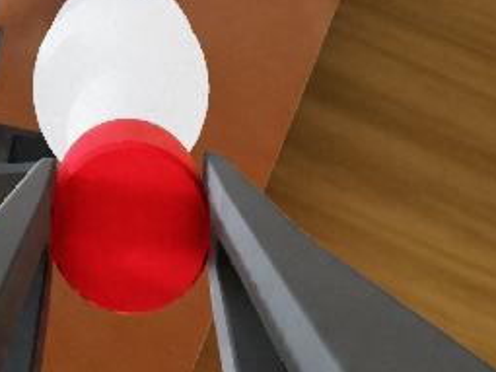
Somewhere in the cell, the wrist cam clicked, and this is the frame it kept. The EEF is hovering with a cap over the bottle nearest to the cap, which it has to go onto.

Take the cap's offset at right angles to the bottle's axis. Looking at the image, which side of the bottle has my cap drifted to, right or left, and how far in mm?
Right, 2.0 mm
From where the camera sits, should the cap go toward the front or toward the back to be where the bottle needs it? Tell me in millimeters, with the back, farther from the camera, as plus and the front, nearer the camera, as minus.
+3.7 mm
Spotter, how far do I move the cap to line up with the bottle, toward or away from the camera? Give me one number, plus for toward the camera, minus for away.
-3.7 mm
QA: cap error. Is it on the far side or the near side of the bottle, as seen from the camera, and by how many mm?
Near side, 3.7 mm
